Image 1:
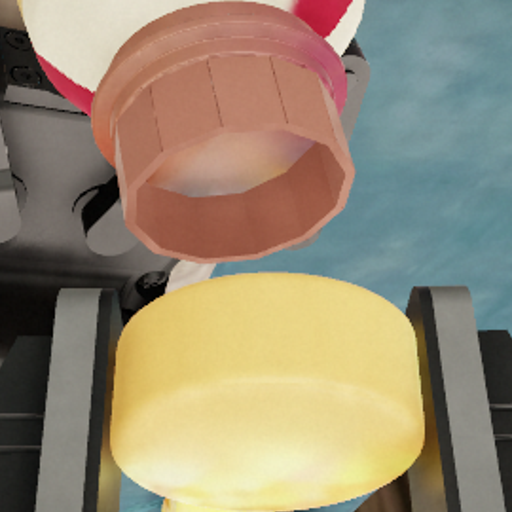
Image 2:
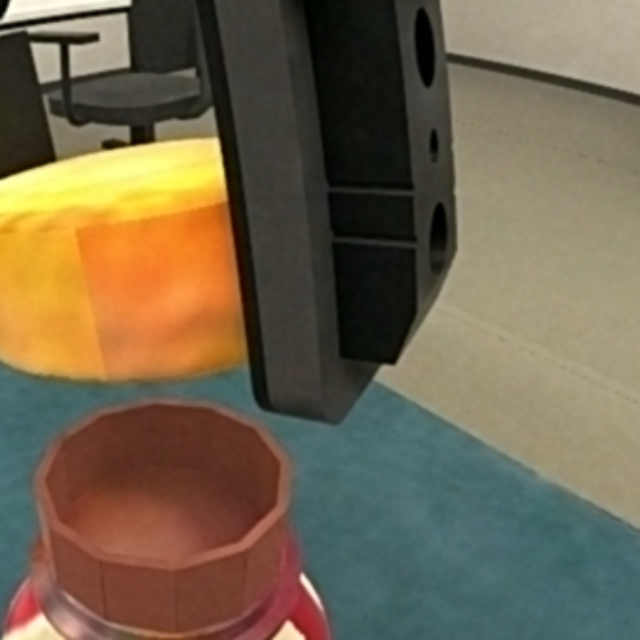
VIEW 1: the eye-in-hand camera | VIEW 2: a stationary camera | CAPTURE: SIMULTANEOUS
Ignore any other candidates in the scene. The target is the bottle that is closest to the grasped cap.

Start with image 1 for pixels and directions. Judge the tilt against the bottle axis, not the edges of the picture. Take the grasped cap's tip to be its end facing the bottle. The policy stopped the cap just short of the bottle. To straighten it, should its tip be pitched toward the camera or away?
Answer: Its tip should be pitched toward the camera.
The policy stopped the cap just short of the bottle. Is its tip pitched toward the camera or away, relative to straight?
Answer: Its tip is pitched away from the camera.
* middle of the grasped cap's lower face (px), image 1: (269, 341)
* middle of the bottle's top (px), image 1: (241, 200)
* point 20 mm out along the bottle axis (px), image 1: (267, 322)
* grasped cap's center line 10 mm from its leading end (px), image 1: (271, 411)
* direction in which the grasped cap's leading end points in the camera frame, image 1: [-0.06, -0.84, 0.55]
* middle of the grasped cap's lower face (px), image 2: (156, 311)
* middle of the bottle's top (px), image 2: (163, 472)
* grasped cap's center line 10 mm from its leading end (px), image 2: (141, 225)
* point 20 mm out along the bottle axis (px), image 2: (157, 337)
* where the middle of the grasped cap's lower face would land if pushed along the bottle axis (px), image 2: (163, 469)
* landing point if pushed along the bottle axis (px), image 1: (239, 199)
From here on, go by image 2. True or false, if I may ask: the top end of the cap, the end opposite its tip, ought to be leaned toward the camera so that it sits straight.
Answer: True
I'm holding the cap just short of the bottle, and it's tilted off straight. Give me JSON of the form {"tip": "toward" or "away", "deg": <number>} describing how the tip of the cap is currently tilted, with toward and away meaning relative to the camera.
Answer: {"tip": "toward", "deg": 6}
